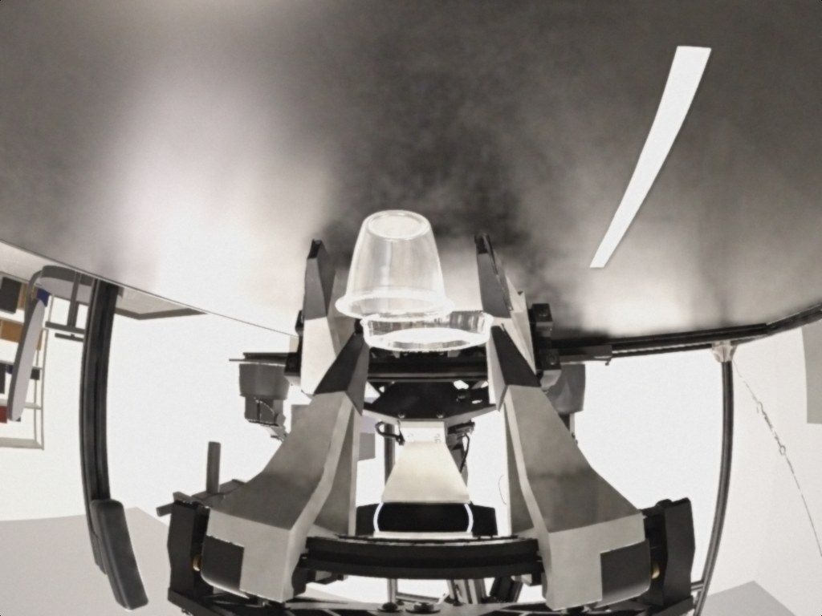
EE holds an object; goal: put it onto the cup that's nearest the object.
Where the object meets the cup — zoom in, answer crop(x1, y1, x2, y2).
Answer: crop(260, 140, 600, 480)
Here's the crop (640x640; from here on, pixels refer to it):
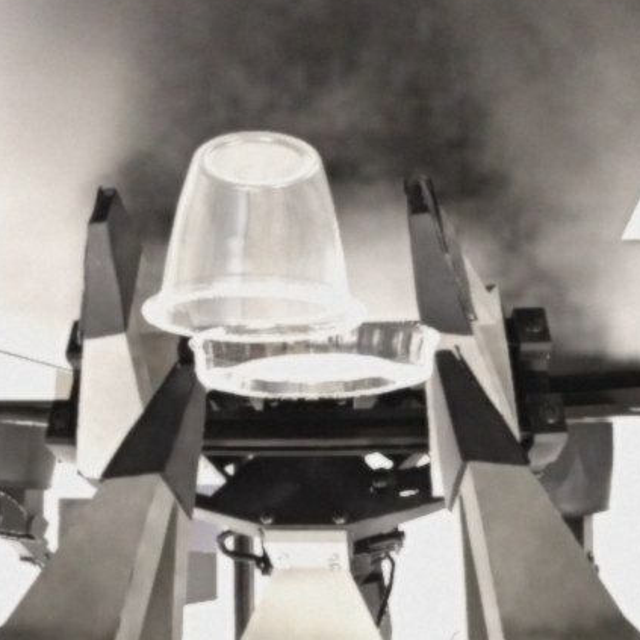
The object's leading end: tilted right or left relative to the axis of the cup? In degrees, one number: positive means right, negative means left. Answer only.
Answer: -1
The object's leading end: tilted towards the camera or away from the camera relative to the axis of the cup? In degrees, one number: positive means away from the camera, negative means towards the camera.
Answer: 1
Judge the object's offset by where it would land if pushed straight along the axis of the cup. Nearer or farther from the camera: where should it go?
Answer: farther
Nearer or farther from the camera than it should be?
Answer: nearer
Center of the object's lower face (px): [314, 344]
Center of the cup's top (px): [254, 321]
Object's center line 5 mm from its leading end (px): [315, 370]
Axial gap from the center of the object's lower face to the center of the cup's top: 5.5 mm
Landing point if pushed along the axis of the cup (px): [314, 316]
